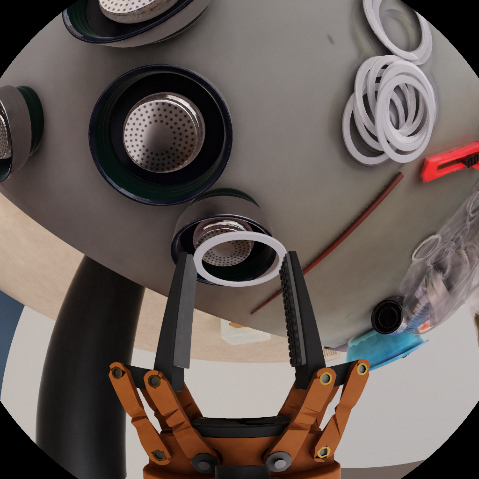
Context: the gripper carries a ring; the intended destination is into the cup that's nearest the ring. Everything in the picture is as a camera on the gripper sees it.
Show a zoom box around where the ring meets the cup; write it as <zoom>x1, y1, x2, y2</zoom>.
<zoom>140, 170, 350, 380</zoom>
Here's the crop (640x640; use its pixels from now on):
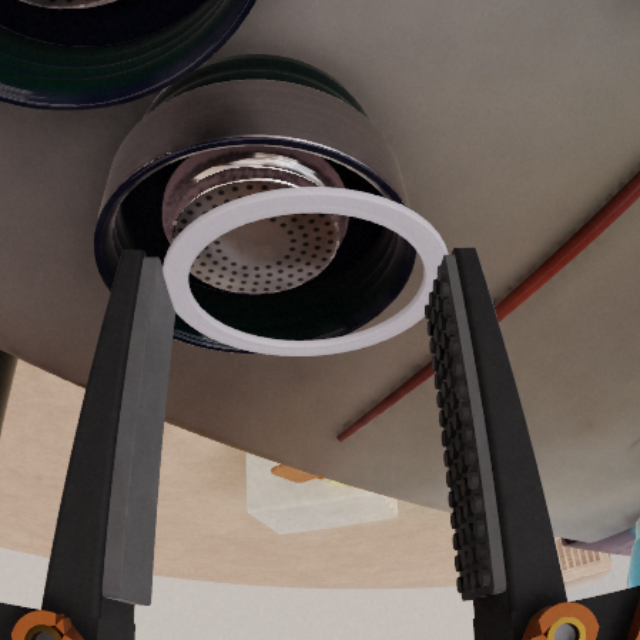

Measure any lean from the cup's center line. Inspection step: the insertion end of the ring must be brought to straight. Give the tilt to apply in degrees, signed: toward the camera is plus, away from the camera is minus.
-5°

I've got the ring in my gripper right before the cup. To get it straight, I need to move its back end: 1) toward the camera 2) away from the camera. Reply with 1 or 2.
1

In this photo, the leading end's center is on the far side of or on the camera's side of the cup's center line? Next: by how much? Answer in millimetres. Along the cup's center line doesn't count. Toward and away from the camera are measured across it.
0.4 mm to the far side

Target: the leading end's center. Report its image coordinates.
(306, 283)

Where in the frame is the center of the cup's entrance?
(255, 268)

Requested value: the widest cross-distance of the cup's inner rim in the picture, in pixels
307

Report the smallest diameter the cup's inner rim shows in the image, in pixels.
203

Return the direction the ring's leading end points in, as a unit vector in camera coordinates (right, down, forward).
[-0.03, -0.76, 0.65]

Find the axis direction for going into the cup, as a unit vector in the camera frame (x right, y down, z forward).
[-0.05, -0.70, 0.71]

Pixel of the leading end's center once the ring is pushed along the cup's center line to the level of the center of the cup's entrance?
(305, 267)

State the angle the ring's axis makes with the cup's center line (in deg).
5
